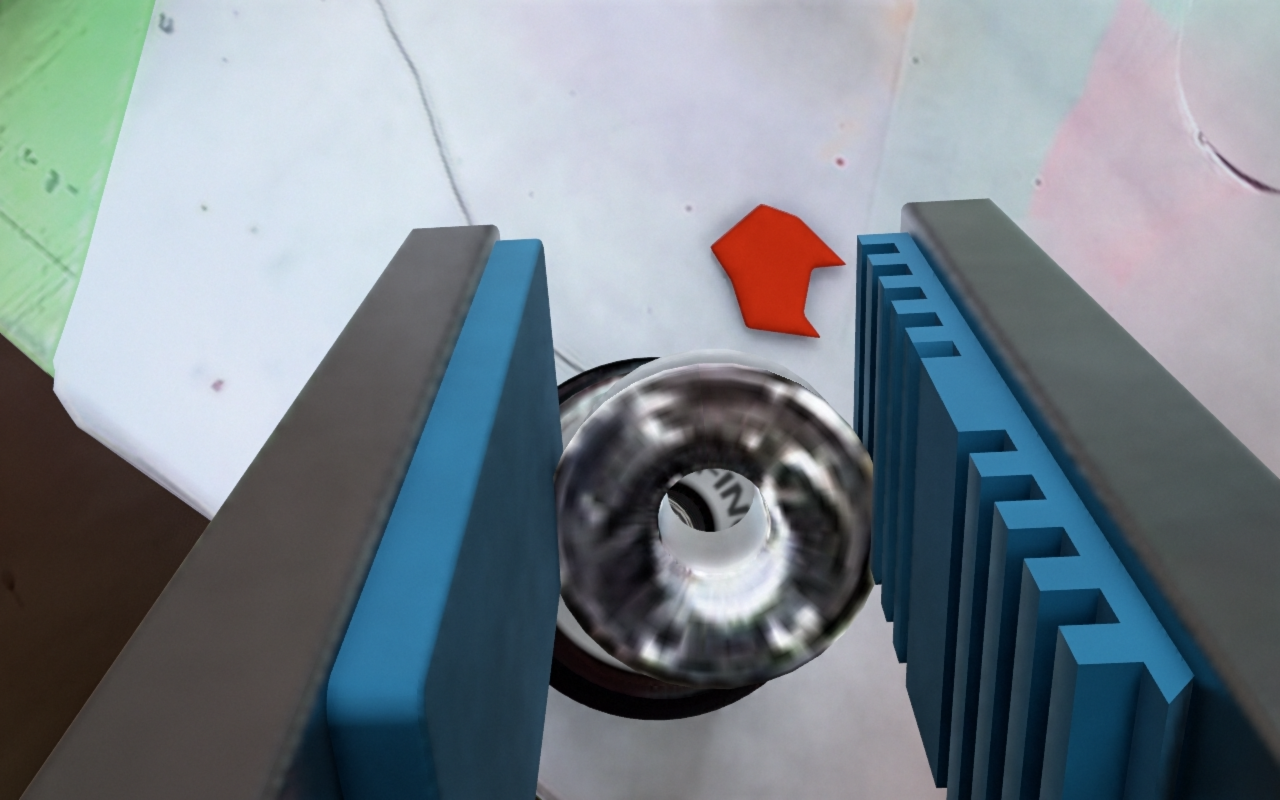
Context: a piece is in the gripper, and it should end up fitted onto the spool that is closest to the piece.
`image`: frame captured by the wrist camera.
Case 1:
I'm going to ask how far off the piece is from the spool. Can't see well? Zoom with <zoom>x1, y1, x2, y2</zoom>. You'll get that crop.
<zoom>390, 90, 1050, 750</zoom>
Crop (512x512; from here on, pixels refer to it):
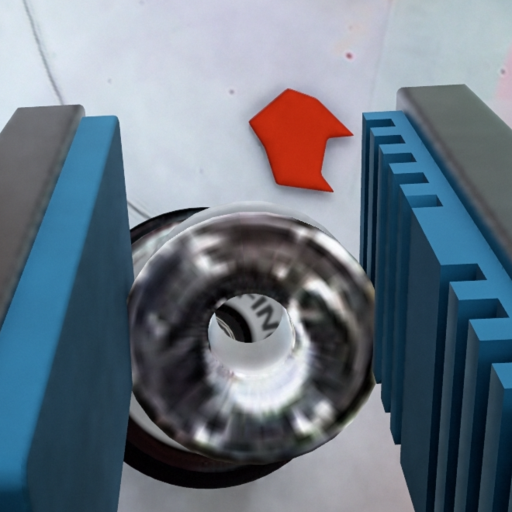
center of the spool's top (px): [212, 341]
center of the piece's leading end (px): [248, 310]
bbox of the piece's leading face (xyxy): [136, 199, 361, 416]
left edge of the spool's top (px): [83, 341]
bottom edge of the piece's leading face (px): [248, 416]
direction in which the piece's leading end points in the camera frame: [0.03, -0.20, 0.98]
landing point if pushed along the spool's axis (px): [218, 327]
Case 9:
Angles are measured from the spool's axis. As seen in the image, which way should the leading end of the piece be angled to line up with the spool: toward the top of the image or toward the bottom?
bottom
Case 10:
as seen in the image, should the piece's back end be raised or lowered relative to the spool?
it should be raised.
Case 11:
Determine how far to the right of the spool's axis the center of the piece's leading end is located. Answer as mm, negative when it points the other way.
1
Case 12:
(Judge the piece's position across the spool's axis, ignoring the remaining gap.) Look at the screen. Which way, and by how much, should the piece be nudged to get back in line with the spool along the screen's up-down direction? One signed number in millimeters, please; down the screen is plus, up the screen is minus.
+2 mm
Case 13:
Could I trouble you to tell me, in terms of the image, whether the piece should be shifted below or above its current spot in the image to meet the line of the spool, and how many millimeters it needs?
Below, 2 mm
